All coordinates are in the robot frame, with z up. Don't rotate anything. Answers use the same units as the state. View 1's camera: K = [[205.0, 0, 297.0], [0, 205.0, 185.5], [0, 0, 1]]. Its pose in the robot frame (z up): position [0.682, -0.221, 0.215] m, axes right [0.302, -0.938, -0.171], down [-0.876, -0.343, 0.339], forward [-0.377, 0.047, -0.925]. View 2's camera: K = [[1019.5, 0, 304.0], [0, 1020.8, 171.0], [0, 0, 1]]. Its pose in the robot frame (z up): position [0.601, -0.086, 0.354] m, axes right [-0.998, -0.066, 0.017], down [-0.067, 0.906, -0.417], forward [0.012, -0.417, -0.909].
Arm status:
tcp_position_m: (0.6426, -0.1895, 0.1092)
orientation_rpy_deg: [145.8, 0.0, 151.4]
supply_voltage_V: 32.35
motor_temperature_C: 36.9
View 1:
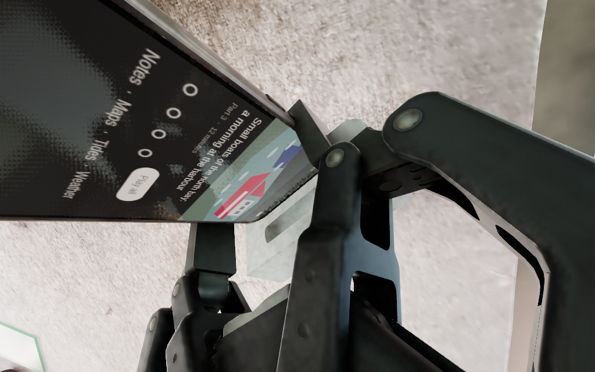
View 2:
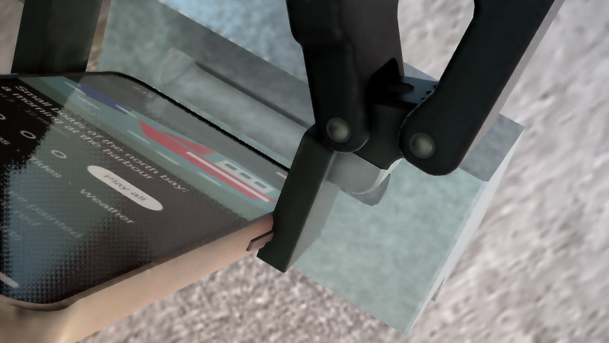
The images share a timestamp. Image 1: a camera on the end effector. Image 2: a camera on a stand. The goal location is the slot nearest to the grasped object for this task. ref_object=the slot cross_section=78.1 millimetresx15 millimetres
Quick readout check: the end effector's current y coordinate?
-0.1895

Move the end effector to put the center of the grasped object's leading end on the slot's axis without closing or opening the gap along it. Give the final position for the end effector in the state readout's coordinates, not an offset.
(0.6352, -0.1869, 0.1112)

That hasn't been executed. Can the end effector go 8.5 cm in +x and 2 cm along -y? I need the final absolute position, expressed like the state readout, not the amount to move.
(0.7276, -0.2095, 0.1092)
